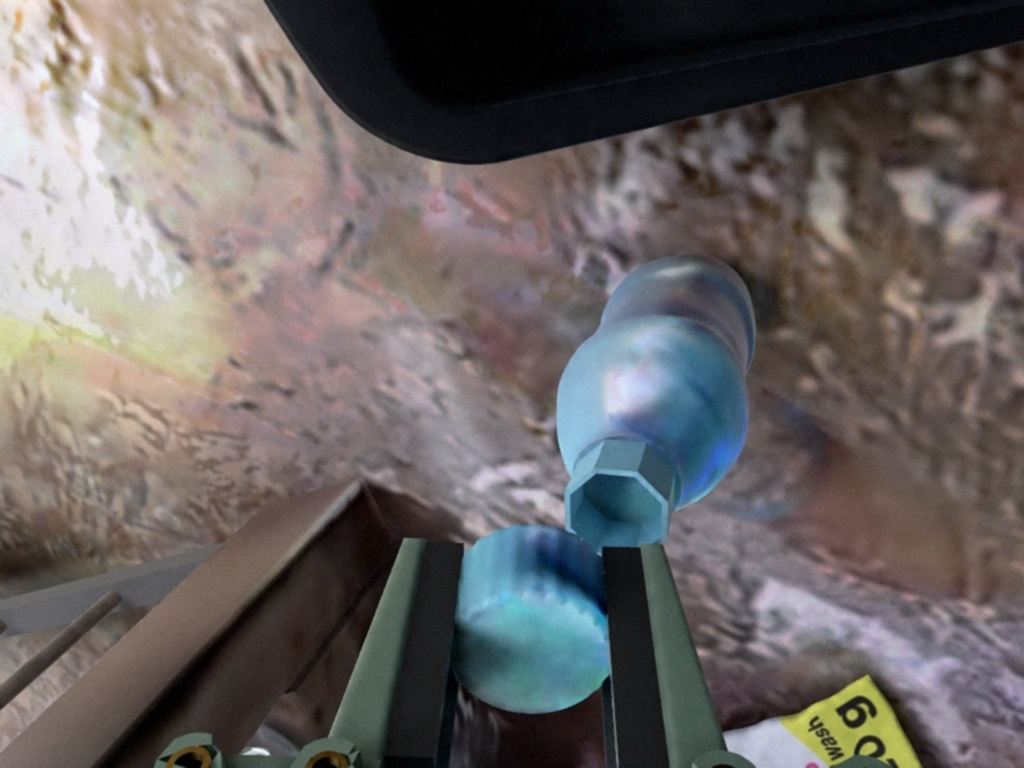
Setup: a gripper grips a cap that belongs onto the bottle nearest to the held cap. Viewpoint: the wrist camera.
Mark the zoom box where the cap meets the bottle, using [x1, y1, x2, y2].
[330, 340, 720, 730]
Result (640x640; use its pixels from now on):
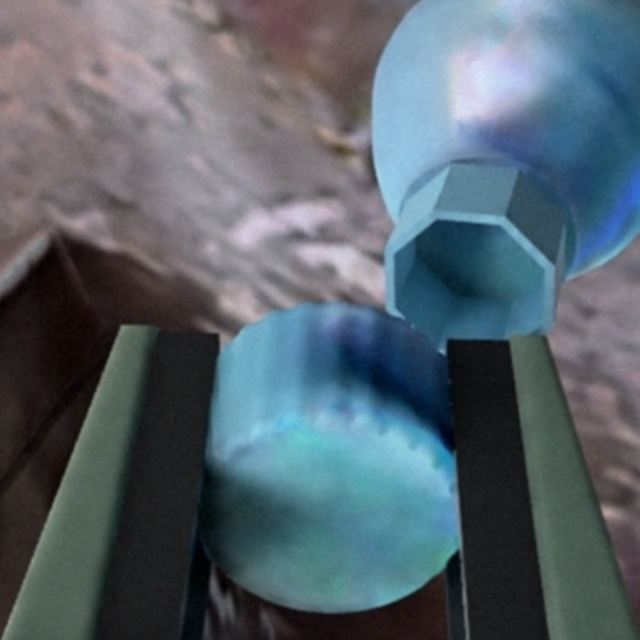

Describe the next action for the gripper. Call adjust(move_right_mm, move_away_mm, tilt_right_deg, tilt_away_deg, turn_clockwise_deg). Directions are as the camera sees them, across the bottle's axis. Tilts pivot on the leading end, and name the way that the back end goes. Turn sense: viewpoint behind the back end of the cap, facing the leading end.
adjust(11.5, 0.7, -14, -3, 0)
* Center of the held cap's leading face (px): (332, 402)
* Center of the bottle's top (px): (468, 289)
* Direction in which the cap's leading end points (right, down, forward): [0.04, -0.48, 0.88]
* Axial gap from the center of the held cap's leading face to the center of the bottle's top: 37.4 mm
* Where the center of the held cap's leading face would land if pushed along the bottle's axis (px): (395, 256)
